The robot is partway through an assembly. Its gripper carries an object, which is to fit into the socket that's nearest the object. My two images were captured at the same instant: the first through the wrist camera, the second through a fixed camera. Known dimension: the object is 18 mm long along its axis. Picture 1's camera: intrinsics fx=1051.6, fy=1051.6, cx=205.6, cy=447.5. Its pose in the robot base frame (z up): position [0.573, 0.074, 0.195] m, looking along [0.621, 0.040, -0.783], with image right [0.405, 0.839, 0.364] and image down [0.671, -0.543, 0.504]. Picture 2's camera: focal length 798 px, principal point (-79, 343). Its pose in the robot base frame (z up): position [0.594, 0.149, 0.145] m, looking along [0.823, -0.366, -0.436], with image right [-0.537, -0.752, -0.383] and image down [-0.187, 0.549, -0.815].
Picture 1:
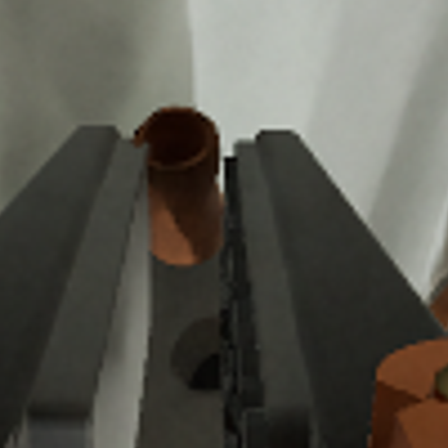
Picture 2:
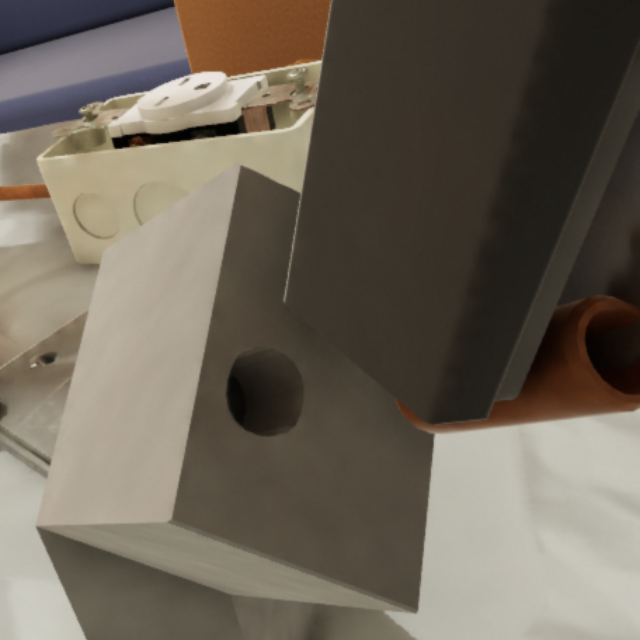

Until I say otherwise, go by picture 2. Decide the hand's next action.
Tilt the object's back end 7 deg further from the camera, pivoting on its leading end. Move the object 3 mm toward the top of the picture and 2 mm further from the camera. Then guide it straight in.
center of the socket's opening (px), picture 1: (214, 353)
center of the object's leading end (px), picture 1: (189, 237)
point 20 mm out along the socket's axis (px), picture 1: (182, 275)
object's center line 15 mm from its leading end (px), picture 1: (177, 153)
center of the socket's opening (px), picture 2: (265, 391)
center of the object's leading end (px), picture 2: (427, 388)
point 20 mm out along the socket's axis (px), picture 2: (409, 355)
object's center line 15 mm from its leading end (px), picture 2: (586, 356)
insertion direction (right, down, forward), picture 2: [-0.29, 0.22, 0.93]
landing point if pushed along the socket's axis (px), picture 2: (263, 420)
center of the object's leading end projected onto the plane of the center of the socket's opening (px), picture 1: (223, 328)
